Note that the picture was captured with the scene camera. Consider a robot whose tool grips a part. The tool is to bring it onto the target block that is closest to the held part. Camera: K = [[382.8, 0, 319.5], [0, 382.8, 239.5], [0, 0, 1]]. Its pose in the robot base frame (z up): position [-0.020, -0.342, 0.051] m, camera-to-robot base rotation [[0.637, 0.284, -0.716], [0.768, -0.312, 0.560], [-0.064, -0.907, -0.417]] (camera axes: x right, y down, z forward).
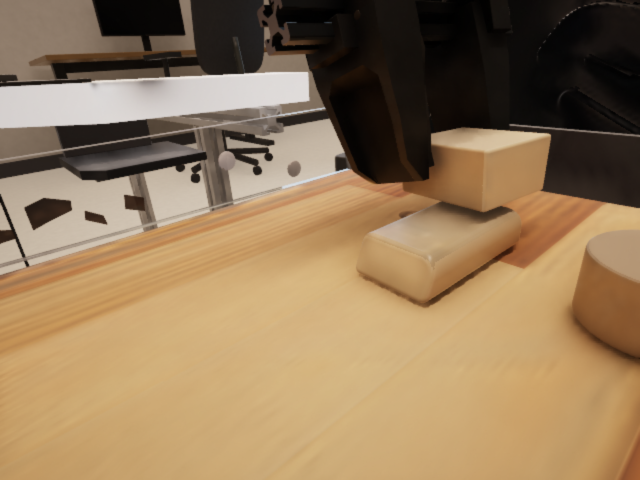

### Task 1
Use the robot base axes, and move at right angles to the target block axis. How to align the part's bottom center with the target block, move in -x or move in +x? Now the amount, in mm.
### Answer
4.9 mm +x

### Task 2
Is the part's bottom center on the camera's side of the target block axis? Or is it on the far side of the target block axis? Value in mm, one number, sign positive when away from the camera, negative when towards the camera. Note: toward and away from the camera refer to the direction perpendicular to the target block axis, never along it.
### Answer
+19.7

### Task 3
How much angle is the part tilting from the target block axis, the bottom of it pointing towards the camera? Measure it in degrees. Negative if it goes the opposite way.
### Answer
+1

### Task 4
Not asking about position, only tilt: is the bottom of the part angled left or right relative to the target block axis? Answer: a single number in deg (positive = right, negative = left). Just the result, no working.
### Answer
+1

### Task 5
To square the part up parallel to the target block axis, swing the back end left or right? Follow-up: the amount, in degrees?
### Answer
1° right

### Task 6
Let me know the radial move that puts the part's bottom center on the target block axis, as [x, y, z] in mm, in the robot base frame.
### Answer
[4.9, -20.0, 0.0]

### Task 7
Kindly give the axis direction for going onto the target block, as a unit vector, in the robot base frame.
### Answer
[0.00, 0.00, -1.00]

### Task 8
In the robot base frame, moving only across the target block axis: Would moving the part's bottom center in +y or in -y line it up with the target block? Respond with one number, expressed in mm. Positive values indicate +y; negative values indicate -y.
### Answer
-20.0

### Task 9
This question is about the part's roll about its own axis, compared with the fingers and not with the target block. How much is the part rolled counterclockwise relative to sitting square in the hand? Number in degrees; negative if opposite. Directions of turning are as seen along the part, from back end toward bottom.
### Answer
-6

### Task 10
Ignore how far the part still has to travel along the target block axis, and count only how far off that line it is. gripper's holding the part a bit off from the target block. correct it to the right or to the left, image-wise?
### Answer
to the left

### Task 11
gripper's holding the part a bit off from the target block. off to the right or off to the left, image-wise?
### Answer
to the right

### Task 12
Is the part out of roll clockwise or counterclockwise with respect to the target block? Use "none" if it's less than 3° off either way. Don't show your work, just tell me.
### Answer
clockwise

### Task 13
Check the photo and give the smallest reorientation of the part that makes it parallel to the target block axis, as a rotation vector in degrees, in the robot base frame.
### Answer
[0, 1, 0]
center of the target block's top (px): (444, 219)
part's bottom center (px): (469, 190)
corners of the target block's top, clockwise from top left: (363, 232), (452, 193), (519, 208), (432, 257)
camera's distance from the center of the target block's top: 10.8 cm
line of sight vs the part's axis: 74°
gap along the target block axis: 2.1 mm
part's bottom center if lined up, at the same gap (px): (444, 212)
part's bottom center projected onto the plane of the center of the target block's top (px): (468, 197)
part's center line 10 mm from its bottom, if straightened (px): (472, 158)
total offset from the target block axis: 20.6 mm
